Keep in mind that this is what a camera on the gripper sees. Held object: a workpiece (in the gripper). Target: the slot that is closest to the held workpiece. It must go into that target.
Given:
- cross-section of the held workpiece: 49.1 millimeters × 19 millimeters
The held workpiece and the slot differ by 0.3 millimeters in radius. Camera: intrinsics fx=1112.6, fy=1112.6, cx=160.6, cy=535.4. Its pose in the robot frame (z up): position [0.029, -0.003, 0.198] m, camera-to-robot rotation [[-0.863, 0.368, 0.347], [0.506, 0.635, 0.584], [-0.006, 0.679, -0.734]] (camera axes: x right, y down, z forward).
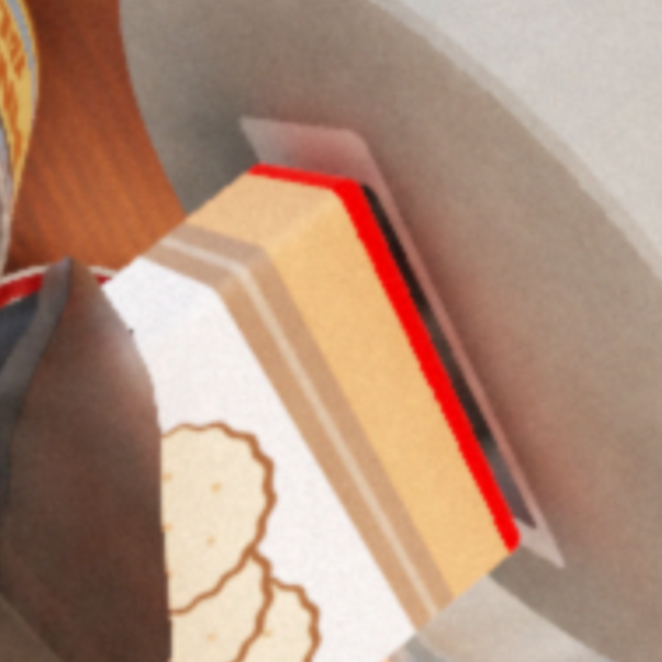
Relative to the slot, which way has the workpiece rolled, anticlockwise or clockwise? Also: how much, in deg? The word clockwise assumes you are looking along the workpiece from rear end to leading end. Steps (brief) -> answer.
Across its leading end, its midline runs from [305, 160] to [477, 514]
Matched to the slot, that would run from [306, 161] to [475, 513]
So it's rolled about 1° anticlockwise
Answer: Anticlockwise, 1°
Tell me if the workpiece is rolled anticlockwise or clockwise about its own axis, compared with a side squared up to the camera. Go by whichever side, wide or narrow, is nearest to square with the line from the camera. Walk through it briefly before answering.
Across its leading end, its midline runs from [305, 160] to [477, 514]
Square to the camera, that would run from [254, 179] to [550, 539]
So it's rolled about 36° clockwise
Answer: Clockwise
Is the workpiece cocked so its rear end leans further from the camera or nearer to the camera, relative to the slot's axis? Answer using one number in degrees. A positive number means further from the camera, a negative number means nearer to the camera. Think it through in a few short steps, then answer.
If it were straight, the workpiece would be seen about 72° from end-on
It's seen about 71° from end-on
Its rear end leans 72 - 71 = 1° nearer to the camera, so its leading end points further from the camera
Answer: -1
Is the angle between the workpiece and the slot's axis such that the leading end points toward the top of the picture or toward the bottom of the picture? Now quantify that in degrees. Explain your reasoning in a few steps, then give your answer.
Leading end at [401, 358]
20 mm back along its center line: [254, 479]
If it were straight, that would be at [257, 482]
The difference has a component of 4.3 px toward the top of the picture
At about 9.67 px/mm, that's 4.3 / 9.67 = 0.4 mm
Its rear end leans asin(0.4 / 20) = 1° that way, so its leading end points toward the bottom of the picture
Answer: Down, 1°
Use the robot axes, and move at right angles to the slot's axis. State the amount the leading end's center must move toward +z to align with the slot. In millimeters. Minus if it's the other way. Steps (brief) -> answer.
Move toward the bottom of the picture ≈ 0.6 mm, along [-0.29, 0.80, 0.53]
Move further from the camera ≈ 5.8 mm, along [0.38, 0.60, -0.70]
z: 0.6 × 0.53 + 5.8 × -0.7 = -3.7 mm
Answer: -3.7
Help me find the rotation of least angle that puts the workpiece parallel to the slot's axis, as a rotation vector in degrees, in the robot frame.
[-1, 0, 1]
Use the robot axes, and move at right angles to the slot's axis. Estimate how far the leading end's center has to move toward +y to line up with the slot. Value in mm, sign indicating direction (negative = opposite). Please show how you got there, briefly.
Move toward the bottom of the picture ≈ 0.6 mm, along [-0.29, 0.80, 0.53]
Move further from the camera ≈ 5.8 mm, along [0.38, 0.60, -0.70]
y: 0.6 × 0.8 + 5.8 × 0.6 = 4.0 mm
Answer: +4.0
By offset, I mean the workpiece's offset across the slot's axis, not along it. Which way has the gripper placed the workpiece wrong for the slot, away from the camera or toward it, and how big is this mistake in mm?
Toward the camera, 5.8 mm.
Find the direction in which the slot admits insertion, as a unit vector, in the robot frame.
[-0.88, 0.00, -0.48]
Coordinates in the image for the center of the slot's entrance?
[412, 357]
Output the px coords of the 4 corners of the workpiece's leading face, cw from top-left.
[256, 147], [362, 175], [532, 548], [428, 484]
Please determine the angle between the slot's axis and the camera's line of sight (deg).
72°
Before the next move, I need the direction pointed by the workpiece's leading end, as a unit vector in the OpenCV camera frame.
[0.77, -0.63, 0.07]
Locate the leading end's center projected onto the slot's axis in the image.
[392, 374]
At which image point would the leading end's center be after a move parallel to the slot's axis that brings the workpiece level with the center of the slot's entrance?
[421, 341]
